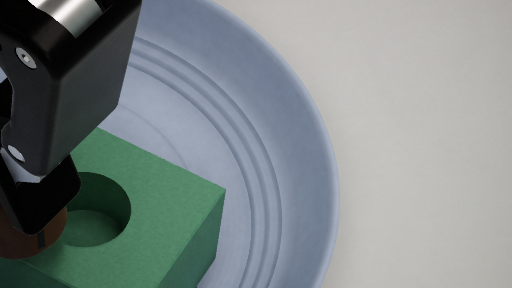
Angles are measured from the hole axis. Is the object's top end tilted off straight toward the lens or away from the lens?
Away from the lens, 5 degrees.
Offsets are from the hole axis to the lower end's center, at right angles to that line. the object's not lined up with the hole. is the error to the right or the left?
to the left
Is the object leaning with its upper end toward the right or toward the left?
Its upper end is leaning toward the left.
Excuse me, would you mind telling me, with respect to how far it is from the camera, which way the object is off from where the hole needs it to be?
Too near the camera
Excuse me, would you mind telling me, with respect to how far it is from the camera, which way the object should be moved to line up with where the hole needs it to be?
Farther from the camera
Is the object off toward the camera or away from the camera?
toward the camera
